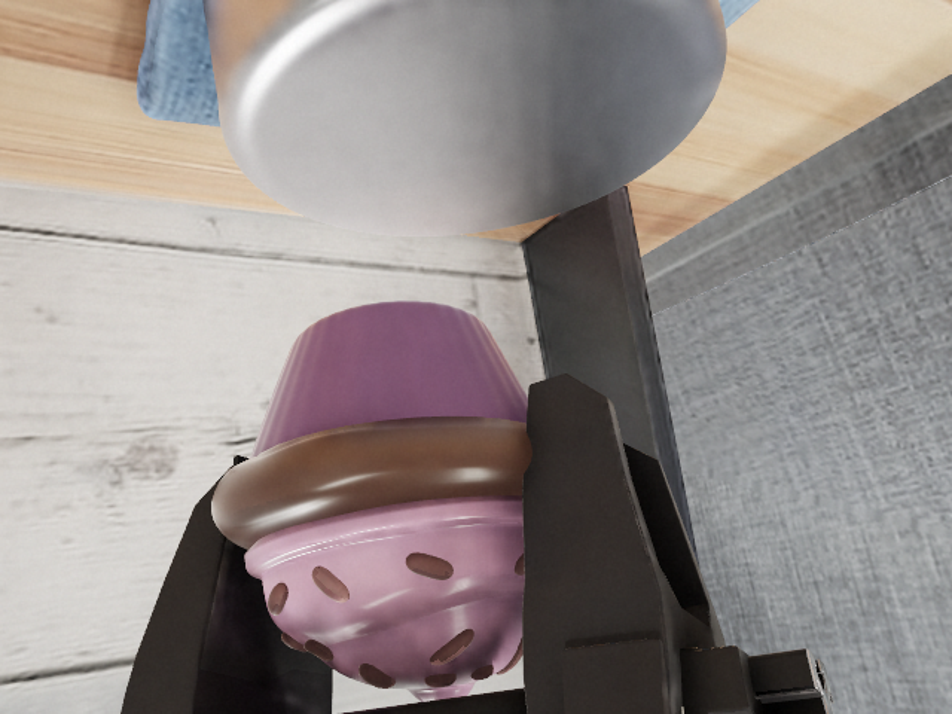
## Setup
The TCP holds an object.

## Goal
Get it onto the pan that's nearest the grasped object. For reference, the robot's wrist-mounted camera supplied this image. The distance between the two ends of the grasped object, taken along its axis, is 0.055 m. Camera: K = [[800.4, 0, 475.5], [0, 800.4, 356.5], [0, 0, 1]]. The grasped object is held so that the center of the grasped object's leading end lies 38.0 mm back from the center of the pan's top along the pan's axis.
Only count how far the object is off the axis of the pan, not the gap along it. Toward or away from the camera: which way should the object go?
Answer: Away from the camera
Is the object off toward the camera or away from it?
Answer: toward
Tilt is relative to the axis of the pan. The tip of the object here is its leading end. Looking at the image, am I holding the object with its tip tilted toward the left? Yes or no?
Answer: No
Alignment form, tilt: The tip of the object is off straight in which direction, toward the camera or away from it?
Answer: The tip is off straight by 5° away from the camera.
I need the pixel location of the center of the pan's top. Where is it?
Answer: (481, 140)
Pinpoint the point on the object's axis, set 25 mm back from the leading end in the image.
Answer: (404, 496)
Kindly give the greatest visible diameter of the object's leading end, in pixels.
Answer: 198
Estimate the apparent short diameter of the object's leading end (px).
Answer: 76
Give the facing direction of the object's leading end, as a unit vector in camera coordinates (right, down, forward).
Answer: [-0.12, -0.93, 0.36]
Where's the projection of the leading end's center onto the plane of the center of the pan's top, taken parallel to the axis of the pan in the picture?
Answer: (363, 124)
